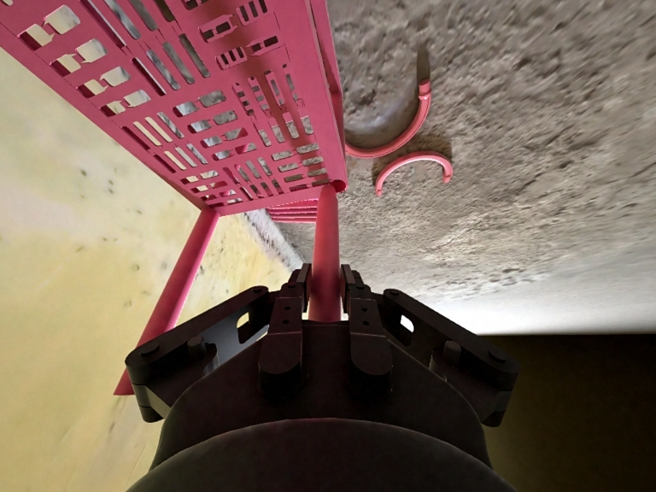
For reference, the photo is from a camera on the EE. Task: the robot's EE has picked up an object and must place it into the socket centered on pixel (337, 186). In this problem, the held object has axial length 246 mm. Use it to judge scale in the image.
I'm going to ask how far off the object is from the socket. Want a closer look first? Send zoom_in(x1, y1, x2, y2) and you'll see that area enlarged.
zoom_in(270, 140, 370, 240)
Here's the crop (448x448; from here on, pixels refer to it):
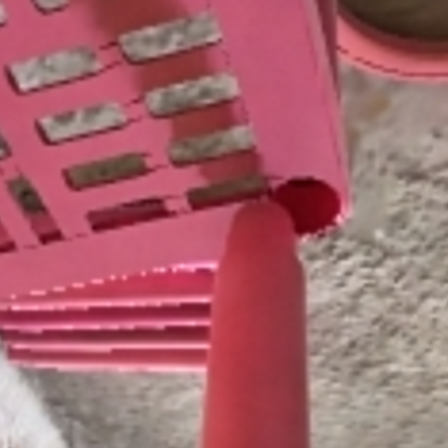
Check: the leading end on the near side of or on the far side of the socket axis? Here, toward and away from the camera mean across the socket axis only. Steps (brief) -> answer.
Leading end at (261, 227), socket at (304, 207)
Gap along the axis ≈ 5.0 mm
Pushed straight in, it lands at (262, 215)
Its miss has a component of 8.2 px to the far side
Scale that way ≈ 2.71 px/mm
Offset = 8.2 / 2.71 = 3.0 mm
Final answer: Far side
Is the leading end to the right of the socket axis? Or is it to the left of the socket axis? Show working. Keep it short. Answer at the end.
Leading end at (261, 227), socket at (304, 207)
Gap along the axis ≈ 5.0 mm
Pushed straight in, it lands at (262, 215)
Its miss has a component of 42.3 px left
Scale that way ≈ 3.45 px/mm
Offset = 42.3 / 3.45 = 12.3 mm
Final answer: Left
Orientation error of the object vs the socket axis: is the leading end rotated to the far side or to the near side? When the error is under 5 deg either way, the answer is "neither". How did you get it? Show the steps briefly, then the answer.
Leading end at (261, 227)
50 mm back along its center line: (258, 341)
If it were straight, that would be at (258, 362)
The difference has a component of 19.7 px to the near side
At about 2.55 px/mm, that's 19.7 / 2.55 = 7.7 mm
Its tail end leans asin(7.7 / 50) = 9° that way, so its leading end points to the far side
Final answer: Far side
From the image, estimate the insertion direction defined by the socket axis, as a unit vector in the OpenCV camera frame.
[0.02, -0.85, 0.53]
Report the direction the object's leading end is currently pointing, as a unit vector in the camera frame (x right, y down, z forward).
[0.02, -0.76, 0.65]
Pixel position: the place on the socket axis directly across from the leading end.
(304, 219)
